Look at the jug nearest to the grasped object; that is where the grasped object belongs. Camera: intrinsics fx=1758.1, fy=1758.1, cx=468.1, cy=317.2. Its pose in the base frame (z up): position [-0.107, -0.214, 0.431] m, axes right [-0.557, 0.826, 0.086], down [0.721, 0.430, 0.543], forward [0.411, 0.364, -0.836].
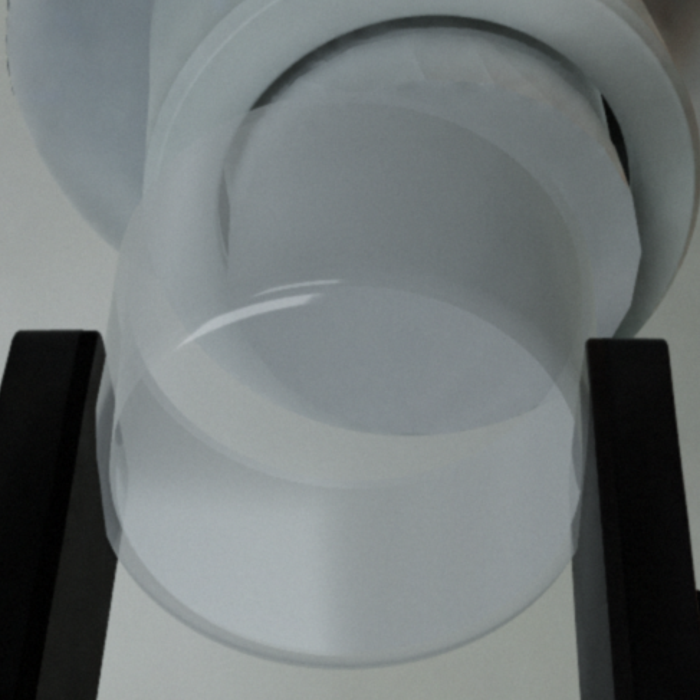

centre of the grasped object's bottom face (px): (355, 304)
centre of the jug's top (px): (436, 269)
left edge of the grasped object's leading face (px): (113, 317)
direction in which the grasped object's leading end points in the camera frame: [-0.02, -0.59, 0.81]
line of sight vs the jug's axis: 32°
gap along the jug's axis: 3.5 mm
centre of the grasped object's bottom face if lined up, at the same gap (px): (439, 288)
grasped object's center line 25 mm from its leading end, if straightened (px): (364, 466)
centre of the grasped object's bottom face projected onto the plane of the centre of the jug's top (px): (353, 284)
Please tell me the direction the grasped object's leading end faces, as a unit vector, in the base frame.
[-0.09, 0.02, -1.00]
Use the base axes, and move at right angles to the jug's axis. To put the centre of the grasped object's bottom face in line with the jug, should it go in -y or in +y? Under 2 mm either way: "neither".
+y
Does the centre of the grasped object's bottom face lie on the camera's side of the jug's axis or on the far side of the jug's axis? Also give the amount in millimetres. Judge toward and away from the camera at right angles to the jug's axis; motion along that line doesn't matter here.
far side, 0.8 mm
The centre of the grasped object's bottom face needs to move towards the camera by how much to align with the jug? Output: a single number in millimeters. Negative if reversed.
0.8
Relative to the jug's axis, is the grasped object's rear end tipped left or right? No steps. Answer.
left
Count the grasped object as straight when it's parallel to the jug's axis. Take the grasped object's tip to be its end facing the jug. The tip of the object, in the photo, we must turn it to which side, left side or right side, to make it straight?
left
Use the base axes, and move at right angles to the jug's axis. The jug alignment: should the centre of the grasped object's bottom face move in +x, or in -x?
-x
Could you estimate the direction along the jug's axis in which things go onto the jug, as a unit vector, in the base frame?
[0.00, 0.00, -1.00]
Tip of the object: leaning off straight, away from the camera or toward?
Toward
